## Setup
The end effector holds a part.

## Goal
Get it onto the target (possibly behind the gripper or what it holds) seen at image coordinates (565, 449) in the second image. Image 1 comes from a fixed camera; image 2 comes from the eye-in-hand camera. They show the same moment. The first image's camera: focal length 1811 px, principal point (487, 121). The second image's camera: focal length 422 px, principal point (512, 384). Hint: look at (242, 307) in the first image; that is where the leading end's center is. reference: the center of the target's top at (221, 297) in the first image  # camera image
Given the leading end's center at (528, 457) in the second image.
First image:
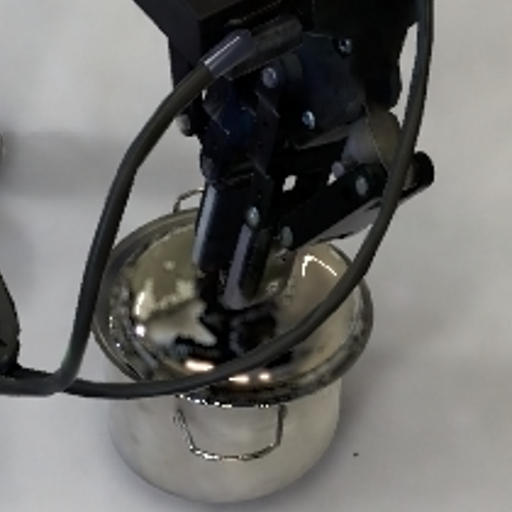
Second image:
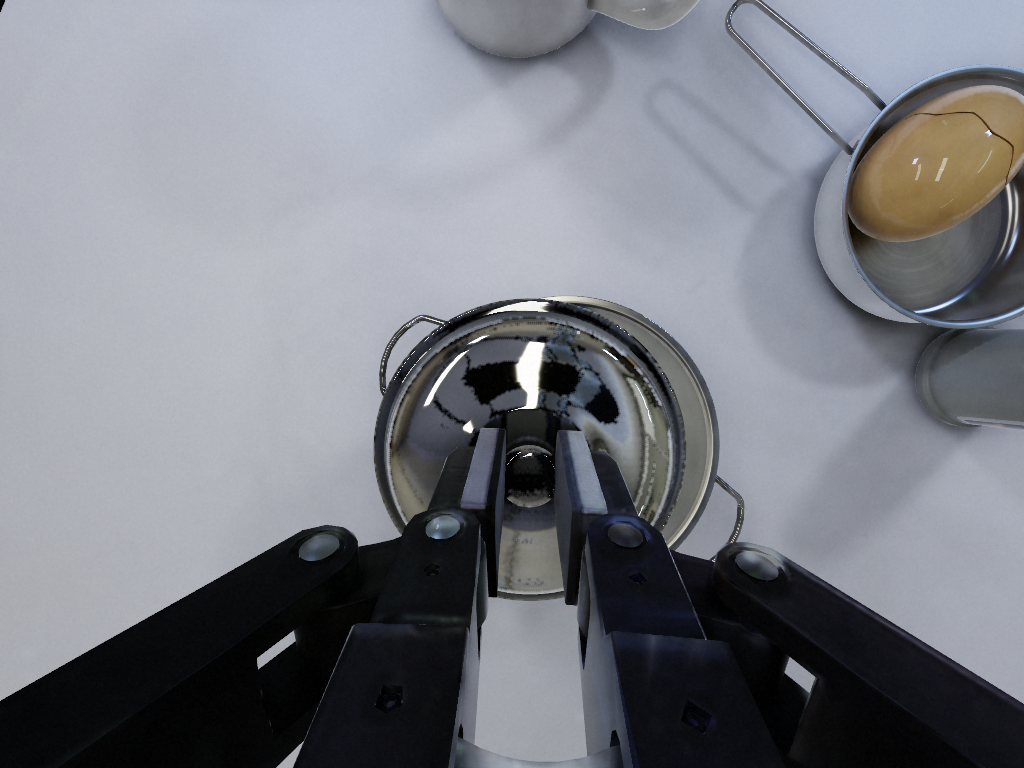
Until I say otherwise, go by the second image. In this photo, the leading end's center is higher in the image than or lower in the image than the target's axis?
lower

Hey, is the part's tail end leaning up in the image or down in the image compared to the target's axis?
down

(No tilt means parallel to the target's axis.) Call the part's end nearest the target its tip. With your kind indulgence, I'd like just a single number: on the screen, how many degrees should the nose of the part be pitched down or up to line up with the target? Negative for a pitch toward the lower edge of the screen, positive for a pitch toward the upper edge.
-3°

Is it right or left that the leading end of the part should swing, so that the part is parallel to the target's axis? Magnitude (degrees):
0 degrees

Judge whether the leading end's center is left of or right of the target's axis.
left

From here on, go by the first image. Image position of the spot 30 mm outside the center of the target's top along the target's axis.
(219, 241)

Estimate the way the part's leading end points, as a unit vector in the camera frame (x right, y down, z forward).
[-0.13, 0.76, 0.64]

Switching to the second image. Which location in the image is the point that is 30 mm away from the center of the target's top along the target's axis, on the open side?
(577, 478)

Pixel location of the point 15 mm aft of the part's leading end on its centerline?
(529, 474)

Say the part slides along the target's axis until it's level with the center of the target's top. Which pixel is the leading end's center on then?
(528, 453)

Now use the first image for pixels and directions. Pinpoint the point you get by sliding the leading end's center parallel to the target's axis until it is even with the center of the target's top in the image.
(242, 316)

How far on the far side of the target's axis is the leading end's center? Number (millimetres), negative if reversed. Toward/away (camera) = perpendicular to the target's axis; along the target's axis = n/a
-9

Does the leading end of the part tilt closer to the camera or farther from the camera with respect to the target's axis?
closer

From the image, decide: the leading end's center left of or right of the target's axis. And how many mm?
right, 7 mm

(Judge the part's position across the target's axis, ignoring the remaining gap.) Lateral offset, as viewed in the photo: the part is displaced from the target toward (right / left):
Right
